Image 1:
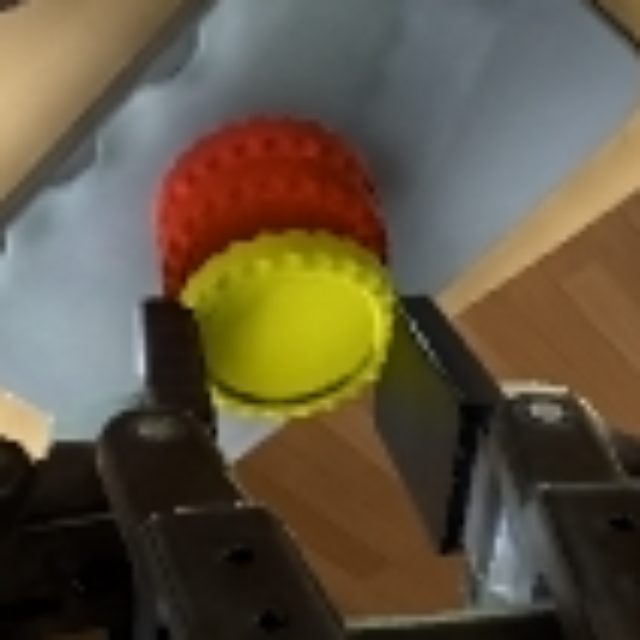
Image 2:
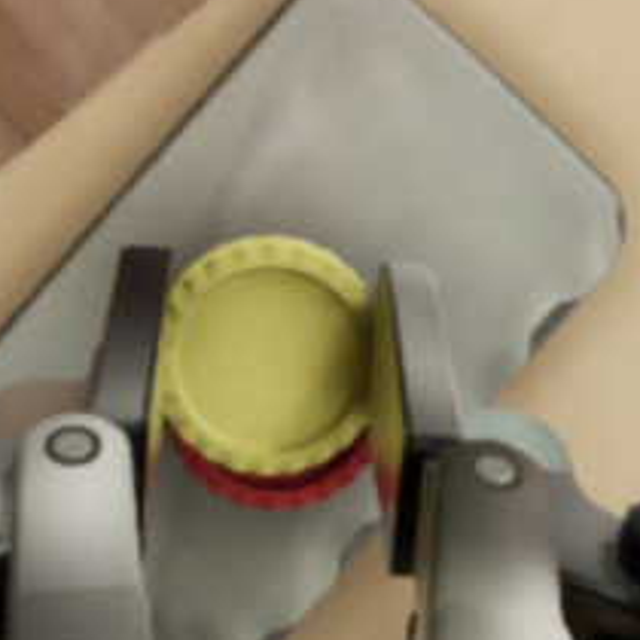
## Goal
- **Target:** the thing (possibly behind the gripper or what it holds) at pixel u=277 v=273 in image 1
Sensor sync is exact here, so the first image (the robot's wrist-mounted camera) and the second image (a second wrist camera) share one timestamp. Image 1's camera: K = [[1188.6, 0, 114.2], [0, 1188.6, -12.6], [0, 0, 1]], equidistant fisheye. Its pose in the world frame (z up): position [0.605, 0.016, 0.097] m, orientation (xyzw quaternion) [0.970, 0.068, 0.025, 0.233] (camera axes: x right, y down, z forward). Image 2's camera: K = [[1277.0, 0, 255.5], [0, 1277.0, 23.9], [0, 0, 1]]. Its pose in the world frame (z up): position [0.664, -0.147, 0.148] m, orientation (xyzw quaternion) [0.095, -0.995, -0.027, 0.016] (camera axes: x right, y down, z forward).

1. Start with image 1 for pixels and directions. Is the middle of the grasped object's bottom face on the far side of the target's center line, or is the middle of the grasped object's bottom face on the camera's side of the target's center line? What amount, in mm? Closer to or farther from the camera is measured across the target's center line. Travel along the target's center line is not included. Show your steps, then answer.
Image 1: leading end at (284, 314), target at (277, 273)
Image 2: leading end at (268, 347), target at (277, 401)
Let g be the gap along the axis, d the offset away from image 1's camera, and s the offset to the right in image 1
s ≈ -0.1 mm
In image 1 it looks 6.1 mm out along the axis: 0.67 g + 0.75 d = 6.1
In image 2 it looks -7.3 mm out along the axis: 0.34 g - 0.94 d + 0.05 s = -7.3
Solving: g = 0.3 mm, d = 7.9 mm
Answer: 7.9 mm to the far side
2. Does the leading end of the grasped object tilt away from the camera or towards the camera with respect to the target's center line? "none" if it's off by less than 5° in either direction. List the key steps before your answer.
If it were straight, the grasped object would be seen about 44° from end-on
It's seen about 43° from end-on
Its tail end leans 44 - 43 = 1° towards the camera, so its leading end points away from the camera
Answer: none
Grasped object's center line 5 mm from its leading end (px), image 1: (289, 338)
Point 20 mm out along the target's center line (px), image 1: (296, 376)
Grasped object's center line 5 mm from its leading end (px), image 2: (269, 359)
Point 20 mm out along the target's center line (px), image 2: (284, 458)
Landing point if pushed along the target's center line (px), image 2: (268, 346)
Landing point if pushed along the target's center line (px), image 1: (284, 313)
